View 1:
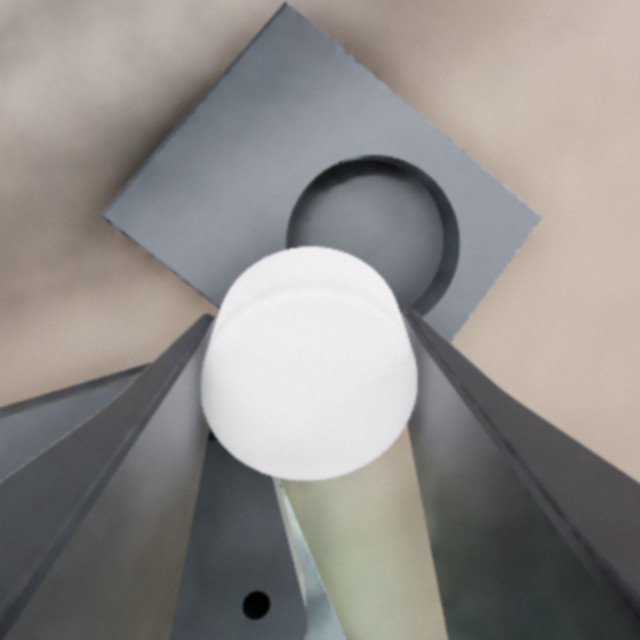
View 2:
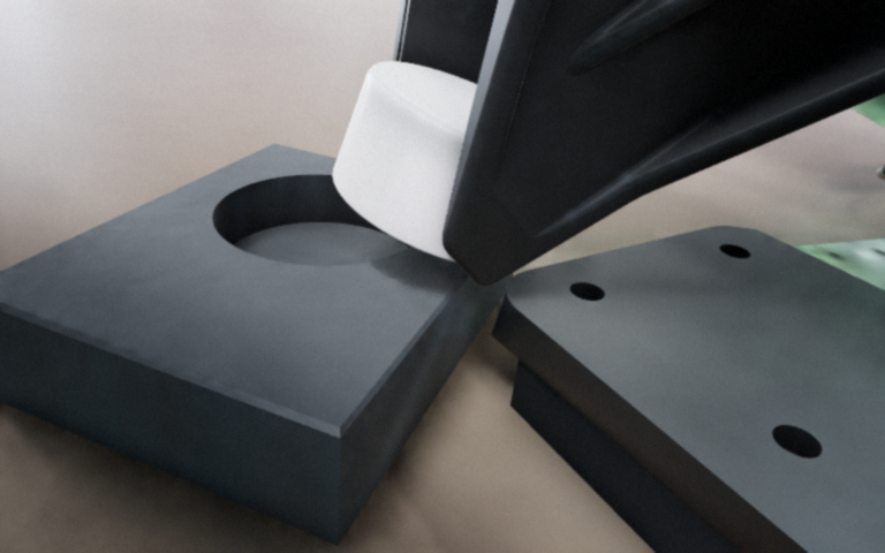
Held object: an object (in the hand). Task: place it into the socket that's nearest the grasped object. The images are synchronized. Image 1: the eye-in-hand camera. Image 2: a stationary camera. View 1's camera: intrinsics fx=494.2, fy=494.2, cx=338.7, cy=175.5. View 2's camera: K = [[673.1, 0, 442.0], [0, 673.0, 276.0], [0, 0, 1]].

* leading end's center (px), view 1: [310, 332]
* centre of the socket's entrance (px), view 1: [374, 243]
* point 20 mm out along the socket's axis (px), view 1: [395, 251]
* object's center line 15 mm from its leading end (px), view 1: [310, 375]
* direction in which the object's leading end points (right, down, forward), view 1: [-0.06, -0.22, 0.97]
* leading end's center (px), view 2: [435, 208]
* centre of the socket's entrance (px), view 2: [322, 214]
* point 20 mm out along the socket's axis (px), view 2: [323, 115]
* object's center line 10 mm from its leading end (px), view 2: [456, 159]
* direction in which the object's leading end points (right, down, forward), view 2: [-0.37, 0.82, 0.45]
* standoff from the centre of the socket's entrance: 0.0078 m
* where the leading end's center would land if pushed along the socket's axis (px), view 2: [432, 245]
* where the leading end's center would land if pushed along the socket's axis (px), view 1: [307, 323]
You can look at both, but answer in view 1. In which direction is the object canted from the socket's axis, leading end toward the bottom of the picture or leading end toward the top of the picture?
up
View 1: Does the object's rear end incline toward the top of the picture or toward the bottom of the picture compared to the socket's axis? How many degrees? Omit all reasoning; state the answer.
down, 16.0 degrees
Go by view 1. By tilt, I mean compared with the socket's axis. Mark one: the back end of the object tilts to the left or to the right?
left
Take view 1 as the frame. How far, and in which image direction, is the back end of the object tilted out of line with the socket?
3.6° to the left
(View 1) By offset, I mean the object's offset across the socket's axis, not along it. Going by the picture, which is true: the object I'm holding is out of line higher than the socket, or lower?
lower
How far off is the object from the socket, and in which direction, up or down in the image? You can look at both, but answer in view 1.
18.2 mm down
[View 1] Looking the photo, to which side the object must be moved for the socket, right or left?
Right
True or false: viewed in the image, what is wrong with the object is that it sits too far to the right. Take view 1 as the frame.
False
